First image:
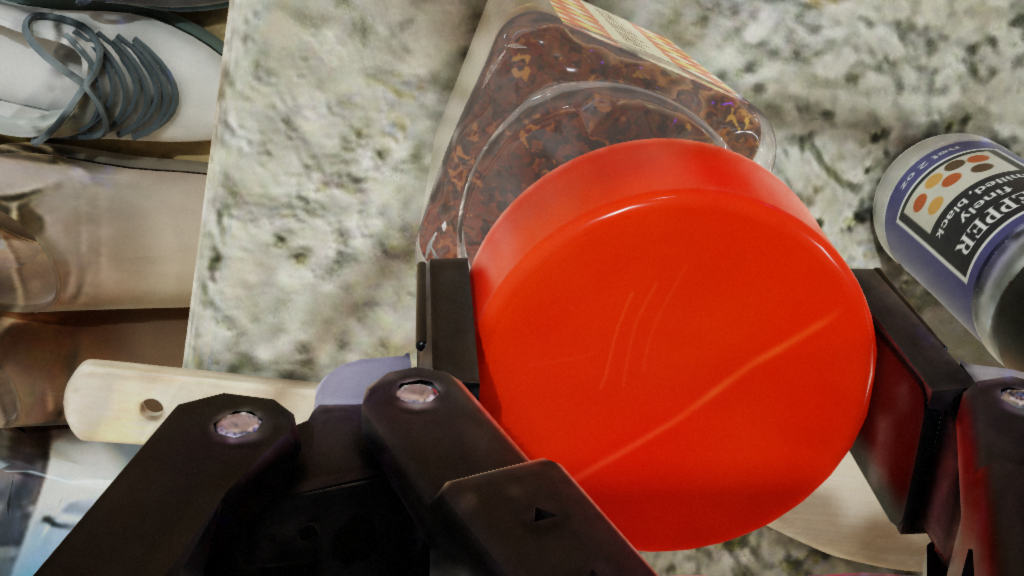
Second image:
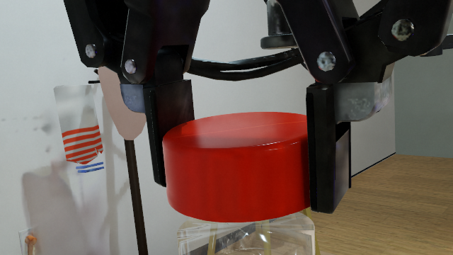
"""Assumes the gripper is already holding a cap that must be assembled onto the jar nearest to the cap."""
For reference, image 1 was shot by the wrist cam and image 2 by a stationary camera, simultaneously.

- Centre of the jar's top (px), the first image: [614, 264]
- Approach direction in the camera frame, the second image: [0.07, 0.99, 0.13]
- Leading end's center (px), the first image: [647, 316]
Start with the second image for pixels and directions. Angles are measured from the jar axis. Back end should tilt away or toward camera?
away
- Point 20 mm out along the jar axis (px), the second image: [241, 173]
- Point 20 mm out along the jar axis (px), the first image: [628, 308]
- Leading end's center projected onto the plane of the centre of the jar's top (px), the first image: [634, 281]
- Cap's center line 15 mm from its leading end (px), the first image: [664, 365]
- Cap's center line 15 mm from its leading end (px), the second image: [243, 146]
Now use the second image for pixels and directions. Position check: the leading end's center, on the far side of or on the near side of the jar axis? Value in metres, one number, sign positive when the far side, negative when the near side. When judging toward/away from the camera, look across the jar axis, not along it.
-0.0042
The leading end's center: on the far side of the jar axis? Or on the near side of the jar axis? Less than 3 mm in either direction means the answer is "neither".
Near side
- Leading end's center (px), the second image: [247, 187]
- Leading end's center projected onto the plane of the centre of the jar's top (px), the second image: [249, 230]
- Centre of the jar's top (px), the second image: [245, 226]
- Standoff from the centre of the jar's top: 0.0157 m
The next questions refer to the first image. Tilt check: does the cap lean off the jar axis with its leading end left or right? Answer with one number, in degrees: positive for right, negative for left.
0.0
